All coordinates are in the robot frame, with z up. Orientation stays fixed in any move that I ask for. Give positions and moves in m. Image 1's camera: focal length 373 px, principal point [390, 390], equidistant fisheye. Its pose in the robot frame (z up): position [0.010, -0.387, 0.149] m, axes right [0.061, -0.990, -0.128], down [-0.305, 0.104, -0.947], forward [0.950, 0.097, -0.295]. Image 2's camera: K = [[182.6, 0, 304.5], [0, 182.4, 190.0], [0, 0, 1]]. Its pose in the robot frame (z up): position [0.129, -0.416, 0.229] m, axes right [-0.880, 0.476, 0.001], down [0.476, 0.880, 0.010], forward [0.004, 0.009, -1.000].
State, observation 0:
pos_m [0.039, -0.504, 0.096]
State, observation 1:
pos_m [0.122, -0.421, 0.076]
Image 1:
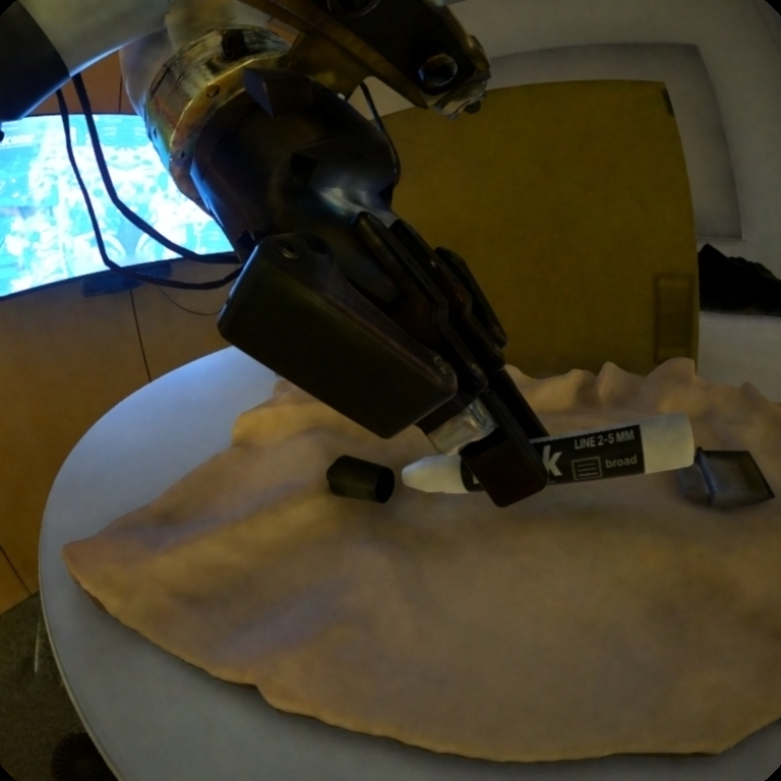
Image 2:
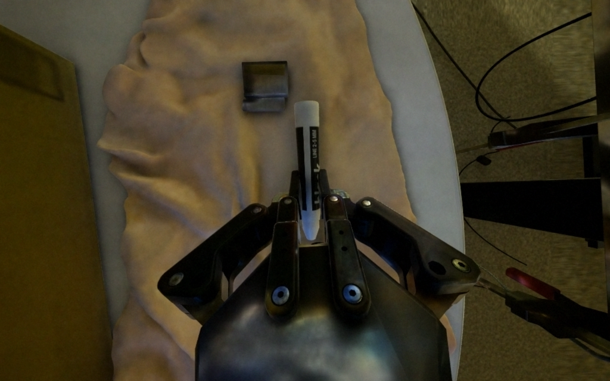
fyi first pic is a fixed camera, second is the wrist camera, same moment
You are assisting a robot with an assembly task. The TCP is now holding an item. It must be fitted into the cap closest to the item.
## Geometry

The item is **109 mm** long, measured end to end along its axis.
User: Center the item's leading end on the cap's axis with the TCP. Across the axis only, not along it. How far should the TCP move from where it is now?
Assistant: [-0.007, 0.003, -0.002]
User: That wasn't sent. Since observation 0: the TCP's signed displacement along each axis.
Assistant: [0.083, 0.083, -0.020]
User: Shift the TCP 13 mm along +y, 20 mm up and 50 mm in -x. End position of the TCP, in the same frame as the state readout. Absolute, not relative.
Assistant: [0.072, -0.408, 0.096]
